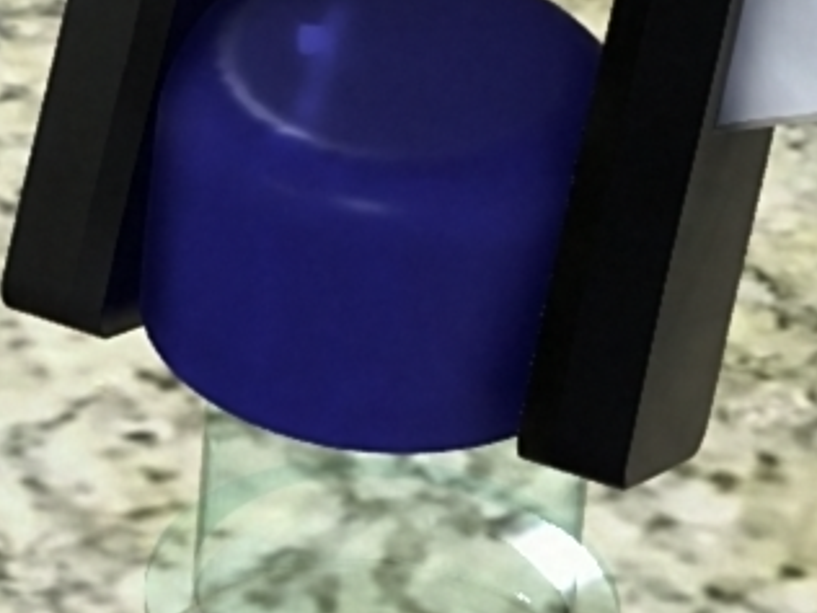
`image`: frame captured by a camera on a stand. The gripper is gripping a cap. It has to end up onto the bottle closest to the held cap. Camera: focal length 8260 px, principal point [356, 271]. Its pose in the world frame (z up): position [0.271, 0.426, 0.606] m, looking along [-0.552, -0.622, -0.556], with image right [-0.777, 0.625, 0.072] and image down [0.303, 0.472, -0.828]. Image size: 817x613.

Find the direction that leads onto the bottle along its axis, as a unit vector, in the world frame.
[0.00, 0.00, -1.00]

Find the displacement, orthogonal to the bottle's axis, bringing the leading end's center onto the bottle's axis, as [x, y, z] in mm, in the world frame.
[-0.2, 2.7, 0.0]

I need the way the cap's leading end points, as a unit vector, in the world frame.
[-0.01, -0.02, -1.00]

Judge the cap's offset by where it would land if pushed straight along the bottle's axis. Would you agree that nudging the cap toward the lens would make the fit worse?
No

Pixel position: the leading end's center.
[378, 316]

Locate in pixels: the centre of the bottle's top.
[398, 426]

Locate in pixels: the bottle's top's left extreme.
[203, 408]

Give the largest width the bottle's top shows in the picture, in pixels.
390

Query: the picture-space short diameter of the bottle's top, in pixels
223

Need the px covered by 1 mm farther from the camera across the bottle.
8.7

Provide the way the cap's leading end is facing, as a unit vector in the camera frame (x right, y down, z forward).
[-0.08, 0.82, 0.57]

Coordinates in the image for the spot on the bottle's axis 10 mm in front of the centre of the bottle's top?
[410, 299]

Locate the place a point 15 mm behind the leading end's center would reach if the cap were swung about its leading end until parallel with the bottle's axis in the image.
[395, 122]

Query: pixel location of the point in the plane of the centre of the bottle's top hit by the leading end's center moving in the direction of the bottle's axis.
[370, 407]
